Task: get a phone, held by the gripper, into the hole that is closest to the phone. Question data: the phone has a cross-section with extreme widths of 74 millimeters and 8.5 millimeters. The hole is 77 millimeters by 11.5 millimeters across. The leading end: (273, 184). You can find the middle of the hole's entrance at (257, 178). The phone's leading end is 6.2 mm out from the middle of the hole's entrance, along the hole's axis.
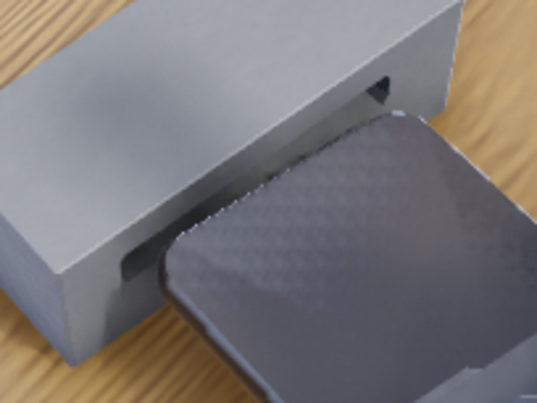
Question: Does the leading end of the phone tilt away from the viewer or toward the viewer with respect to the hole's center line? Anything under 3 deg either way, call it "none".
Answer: none

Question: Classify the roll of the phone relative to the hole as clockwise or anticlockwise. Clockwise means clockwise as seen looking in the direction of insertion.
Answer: Clockwise

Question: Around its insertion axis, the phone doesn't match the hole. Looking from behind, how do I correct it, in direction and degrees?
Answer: Counter-clockwise by 6°

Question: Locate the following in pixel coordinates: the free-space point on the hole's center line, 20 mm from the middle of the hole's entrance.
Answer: (316, 236)

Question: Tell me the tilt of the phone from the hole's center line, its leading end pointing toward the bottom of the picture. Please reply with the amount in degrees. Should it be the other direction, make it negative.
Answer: -1

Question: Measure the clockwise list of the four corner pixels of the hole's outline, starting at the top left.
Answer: (119, 259), (391, 72), (387, 102), (122, 285)

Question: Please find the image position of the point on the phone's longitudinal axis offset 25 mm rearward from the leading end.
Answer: (349, 261)

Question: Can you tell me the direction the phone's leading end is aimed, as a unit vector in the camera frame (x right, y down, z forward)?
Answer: [-0.55, -0.69, 0.47]

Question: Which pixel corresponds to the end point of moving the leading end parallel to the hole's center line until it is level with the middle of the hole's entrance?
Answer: (255, 167)

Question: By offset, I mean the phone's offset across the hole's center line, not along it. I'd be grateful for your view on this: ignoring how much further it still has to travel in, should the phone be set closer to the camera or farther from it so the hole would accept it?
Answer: farther

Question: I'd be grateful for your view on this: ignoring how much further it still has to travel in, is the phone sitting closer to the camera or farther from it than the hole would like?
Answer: closer

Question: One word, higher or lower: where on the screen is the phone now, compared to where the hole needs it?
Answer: higher

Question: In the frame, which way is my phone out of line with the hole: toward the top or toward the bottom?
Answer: top

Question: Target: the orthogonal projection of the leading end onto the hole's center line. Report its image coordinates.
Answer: (275, 196)

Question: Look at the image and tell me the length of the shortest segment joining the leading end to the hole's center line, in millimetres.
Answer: 5.2
